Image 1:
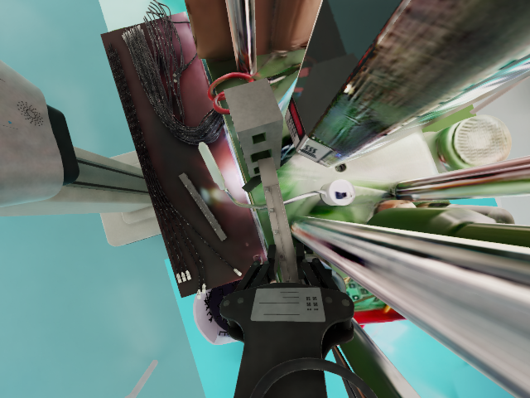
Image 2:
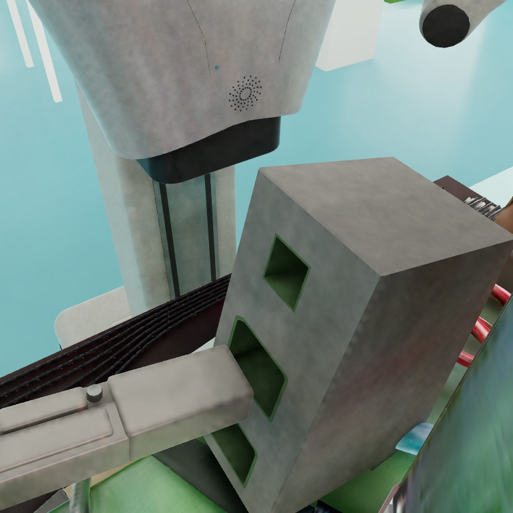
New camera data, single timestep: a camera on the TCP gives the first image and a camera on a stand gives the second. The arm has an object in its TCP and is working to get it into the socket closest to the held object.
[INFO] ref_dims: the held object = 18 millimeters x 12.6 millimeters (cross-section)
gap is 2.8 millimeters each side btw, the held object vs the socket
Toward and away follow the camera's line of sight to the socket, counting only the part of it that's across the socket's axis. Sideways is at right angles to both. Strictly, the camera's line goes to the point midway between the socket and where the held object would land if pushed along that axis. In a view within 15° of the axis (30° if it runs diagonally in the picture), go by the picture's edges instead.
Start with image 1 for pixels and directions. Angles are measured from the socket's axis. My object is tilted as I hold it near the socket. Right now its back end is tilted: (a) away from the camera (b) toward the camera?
a

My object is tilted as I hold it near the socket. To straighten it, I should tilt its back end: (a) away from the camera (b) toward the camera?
b

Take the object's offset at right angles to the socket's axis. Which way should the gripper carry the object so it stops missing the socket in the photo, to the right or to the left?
It should carry it to the left.

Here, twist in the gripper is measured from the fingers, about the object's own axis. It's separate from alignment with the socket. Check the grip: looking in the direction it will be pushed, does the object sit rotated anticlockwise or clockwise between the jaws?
It sits rotated clockwise between the jaws.

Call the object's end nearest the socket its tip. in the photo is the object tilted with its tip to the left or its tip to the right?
right
